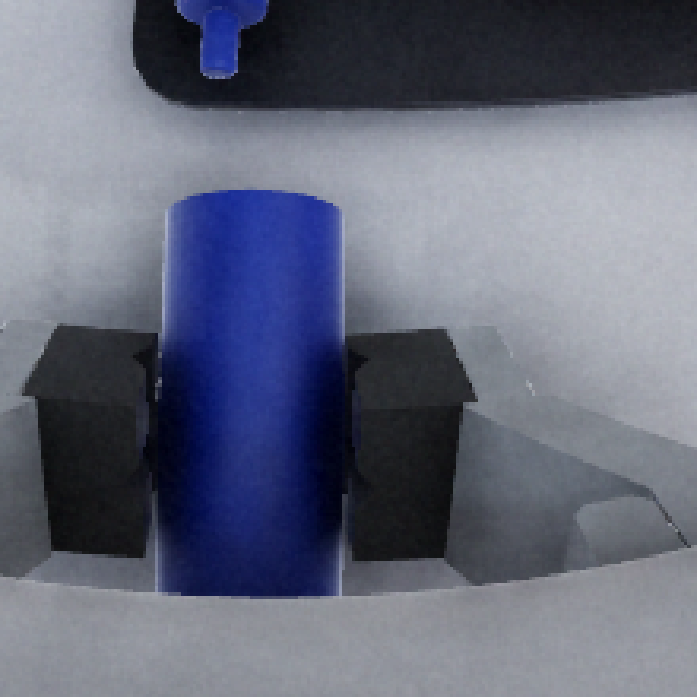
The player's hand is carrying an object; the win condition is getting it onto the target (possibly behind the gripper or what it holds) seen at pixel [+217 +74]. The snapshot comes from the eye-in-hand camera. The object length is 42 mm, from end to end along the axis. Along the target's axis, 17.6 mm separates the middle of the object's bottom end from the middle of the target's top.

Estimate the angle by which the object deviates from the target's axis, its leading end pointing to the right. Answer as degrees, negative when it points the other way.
0

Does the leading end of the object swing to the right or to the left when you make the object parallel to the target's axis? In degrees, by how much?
0°

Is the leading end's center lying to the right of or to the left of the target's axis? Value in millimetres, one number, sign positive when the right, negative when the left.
4.6

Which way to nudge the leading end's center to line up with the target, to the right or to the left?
Left

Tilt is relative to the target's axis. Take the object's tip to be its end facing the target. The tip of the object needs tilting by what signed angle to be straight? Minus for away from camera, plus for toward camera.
+7°

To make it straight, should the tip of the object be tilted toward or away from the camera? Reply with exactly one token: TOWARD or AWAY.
TOWARD

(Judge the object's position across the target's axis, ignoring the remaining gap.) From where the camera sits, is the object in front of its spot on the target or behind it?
in front
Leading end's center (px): (254, 219)
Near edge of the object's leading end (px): (257, 189)
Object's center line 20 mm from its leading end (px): (251, 401)
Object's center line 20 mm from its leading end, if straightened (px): (250, 403)
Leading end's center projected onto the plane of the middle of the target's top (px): (258, 69)
